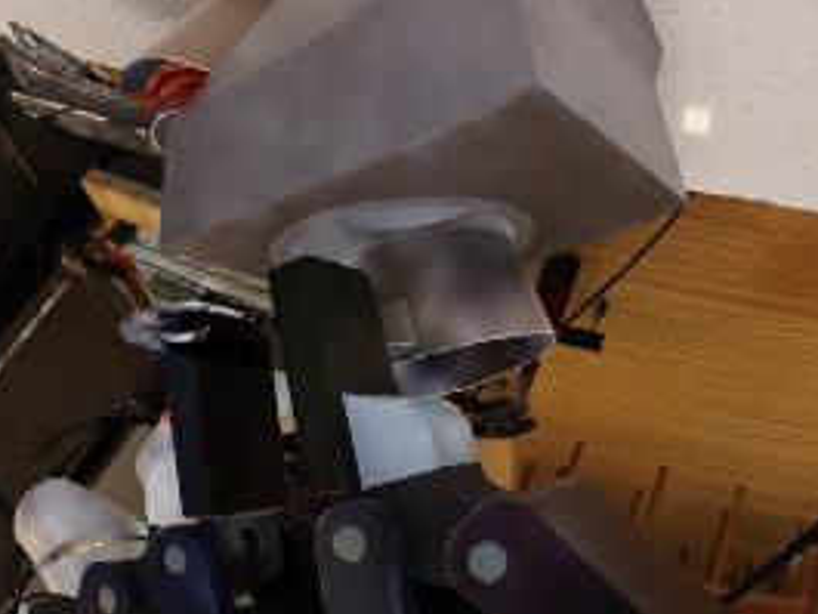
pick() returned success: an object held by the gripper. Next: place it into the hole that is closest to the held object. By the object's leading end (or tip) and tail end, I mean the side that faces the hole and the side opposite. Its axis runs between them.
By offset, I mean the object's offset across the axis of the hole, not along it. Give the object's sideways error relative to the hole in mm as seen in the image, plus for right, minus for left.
+2.4 mm
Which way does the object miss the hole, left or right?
right
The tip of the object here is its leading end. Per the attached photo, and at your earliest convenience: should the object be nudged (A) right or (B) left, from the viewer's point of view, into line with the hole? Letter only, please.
B
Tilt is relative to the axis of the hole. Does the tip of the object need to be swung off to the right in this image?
Yes.
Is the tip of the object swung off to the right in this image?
No.
